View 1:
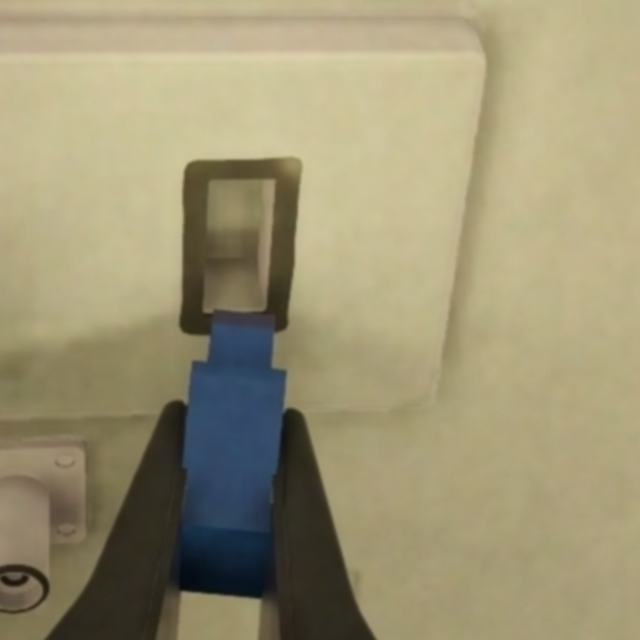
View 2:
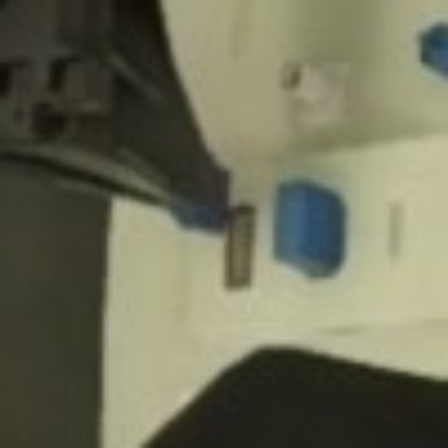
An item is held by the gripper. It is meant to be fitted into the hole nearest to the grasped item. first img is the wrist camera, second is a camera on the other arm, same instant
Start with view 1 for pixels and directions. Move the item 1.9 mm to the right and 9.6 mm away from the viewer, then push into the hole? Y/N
No. That move goes the wrong way. Swing the item's back end 9° to the right, pivoting on its leading end. Move the item 1.9 mm to the right and 9.6 mm toward the viewer. Then push it straight in.
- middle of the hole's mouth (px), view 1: [238, 250]
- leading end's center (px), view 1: [238, 375]
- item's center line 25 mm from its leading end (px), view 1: [220, 555]
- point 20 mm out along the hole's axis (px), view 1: [256, 374]
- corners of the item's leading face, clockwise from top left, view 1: [213, 308], [275, 315], [261, 438], [202, 432]
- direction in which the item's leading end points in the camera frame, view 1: [0.06, -0.58, 0.81]
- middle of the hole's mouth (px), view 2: [239, 246]
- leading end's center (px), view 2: [220, 203]
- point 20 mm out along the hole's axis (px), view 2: [191, 227]
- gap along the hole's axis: 9.5 mm
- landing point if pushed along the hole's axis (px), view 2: [242, 213]
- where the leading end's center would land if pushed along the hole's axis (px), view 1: [230, 318]
